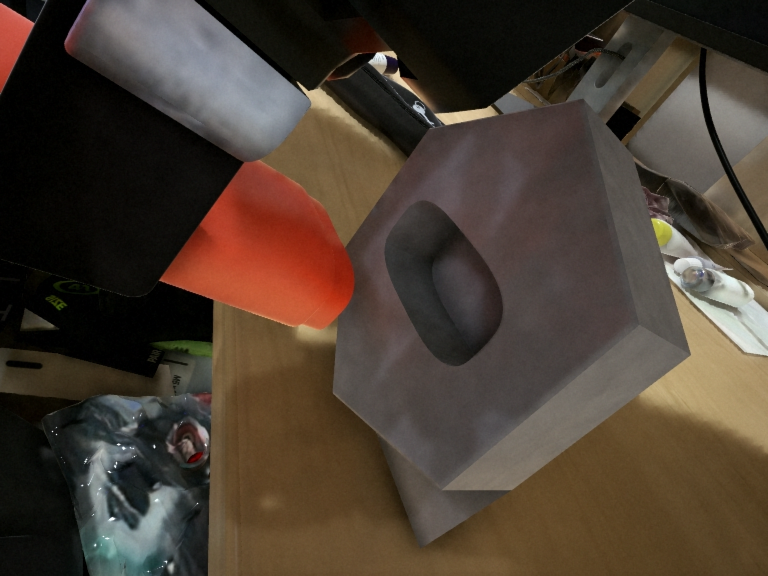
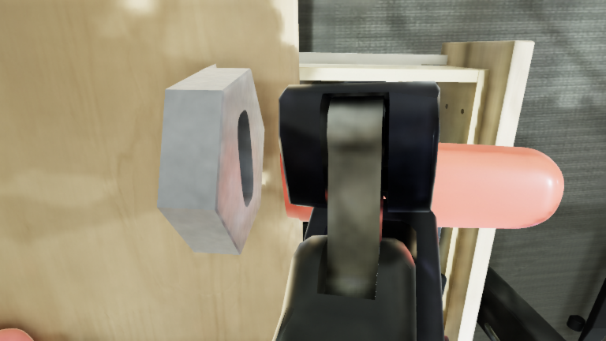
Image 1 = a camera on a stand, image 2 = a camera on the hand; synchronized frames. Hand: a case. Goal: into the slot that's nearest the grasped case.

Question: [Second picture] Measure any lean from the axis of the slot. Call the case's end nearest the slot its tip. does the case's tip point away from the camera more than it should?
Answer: yes
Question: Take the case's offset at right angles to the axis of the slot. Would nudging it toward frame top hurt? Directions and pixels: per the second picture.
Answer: No
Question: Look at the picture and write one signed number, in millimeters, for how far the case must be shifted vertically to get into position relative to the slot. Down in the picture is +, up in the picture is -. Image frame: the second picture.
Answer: -9 mm
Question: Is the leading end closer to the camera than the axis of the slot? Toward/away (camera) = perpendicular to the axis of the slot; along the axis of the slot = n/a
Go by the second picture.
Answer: No
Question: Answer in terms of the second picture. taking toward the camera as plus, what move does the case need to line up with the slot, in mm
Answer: +23 mm
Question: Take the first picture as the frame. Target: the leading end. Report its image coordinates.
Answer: (313, 257)
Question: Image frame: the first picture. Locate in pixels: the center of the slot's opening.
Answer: (432, 272)
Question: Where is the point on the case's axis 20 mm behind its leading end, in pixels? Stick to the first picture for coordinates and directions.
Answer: (237, 220)
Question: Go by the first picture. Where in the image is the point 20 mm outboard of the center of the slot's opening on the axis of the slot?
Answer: (356, 239)
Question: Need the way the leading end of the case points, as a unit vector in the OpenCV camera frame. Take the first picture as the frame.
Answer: [0.66, 0.33, 0.68]
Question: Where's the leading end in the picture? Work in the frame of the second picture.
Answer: (287, 180)
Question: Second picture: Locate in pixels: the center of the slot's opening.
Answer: (246, 160)
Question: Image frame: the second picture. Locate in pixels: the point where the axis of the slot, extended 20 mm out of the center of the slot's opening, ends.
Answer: (291, 161)
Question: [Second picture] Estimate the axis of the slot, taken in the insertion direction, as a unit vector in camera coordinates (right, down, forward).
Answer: [-0.99, -0.04, 0.10]
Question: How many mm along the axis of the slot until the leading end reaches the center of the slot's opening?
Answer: 16 mm
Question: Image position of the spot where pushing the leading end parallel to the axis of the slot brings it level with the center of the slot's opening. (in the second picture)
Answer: (257, 179)
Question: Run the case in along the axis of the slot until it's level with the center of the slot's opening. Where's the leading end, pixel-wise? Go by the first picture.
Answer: (365, 277)
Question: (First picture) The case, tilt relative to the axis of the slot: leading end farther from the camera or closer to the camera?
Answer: Farther
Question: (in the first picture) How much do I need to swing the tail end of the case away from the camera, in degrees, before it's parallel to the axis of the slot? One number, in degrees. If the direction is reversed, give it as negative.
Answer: +7.2
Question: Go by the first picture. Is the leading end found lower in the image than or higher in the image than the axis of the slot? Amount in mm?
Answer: Lower, 7 mm
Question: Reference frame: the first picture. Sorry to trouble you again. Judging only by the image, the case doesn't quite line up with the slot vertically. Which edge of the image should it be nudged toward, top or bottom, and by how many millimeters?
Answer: Top, 7 mm
